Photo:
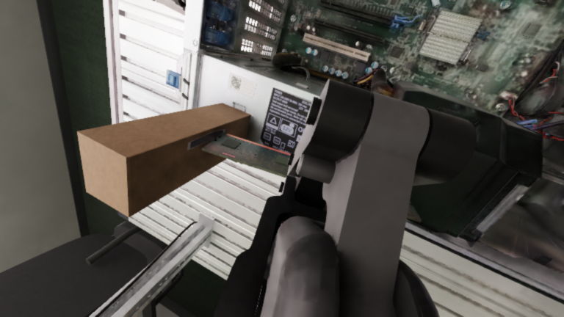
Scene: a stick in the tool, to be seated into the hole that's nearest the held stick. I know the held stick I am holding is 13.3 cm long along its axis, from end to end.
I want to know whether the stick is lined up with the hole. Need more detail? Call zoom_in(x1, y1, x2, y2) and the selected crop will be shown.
zoom_in(170, 60, 330, 220)
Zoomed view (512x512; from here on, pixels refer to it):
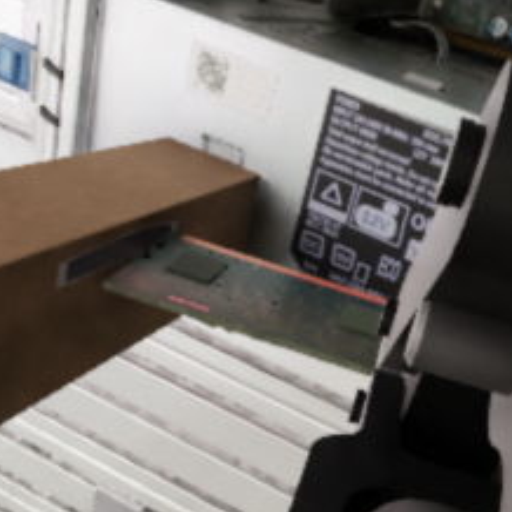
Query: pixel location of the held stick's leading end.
(141, 256)
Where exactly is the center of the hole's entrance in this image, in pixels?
(123, 248)
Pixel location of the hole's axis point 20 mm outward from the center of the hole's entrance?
(206, 286)
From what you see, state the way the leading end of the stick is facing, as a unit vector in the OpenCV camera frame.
[-0.95, -0.31, 0.05]
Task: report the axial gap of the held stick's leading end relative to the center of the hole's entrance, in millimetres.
4.3 mm
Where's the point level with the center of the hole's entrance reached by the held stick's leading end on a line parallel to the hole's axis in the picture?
(123, 248)
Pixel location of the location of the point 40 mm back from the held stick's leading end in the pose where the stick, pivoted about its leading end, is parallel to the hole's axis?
(312, 335)
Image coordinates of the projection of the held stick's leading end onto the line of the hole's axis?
(141, 256)
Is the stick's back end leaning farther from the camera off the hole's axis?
Yes
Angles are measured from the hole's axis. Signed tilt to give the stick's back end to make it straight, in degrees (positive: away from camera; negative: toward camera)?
-8°
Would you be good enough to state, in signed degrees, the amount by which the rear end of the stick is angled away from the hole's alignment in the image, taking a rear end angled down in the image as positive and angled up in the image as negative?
-6°
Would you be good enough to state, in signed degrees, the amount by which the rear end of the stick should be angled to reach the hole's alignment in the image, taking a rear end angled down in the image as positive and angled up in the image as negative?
+6°
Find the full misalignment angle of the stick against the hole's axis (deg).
11°
